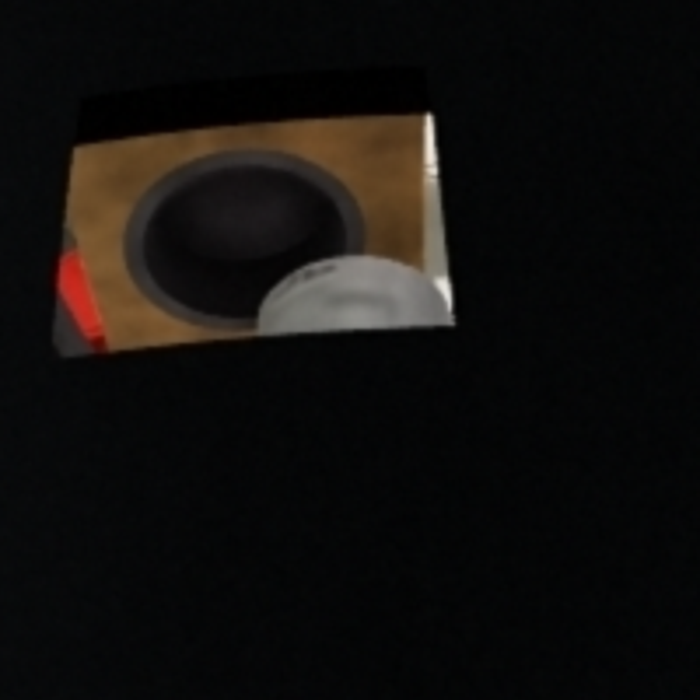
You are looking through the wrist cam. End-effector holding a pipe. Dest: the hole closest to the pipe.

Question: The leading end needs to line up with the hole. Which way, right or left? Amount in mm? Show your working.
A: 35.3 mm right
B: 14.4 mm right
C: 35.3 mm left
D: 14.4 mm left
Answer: Leading end at (354, 324), hole at (244, 246)
Gap along the axis ≈ 21.8 mm
Pushed straight in, it lands at (340, 231)
Its miss has a component of 96.5 px right
Scale that way ≈ 6.69 px/mm
Offset = 96.5 / 6.69 = 14.4 mm
Final answer: D
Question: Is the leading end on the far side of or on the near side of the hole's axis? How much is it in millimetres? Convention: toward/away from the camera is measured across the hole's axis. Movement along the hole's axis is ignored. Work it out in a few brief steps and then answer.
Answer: Leading end at (354, 324), hole at (244, 246)
Gap along the axis ≈ 21.8 mm
Pushed straight in, it lands at (340, 231)
Its miss has a component of 3.9 px to the near side
Scale that way ≈ 4.99 px/mm
Offset = 3.9 / 4.99 = 0.8 mm
Final answer: near side, 0.8 mm
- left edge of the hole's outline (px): (144, 260)
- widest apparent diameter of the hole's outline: 204 px
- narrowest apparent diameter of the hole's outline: 152 px
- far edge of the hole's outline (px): (255, 317)
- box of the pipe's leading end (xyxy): [258, 254, 451, 385]
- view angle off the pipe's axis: 45 deg
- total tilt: 5 deg
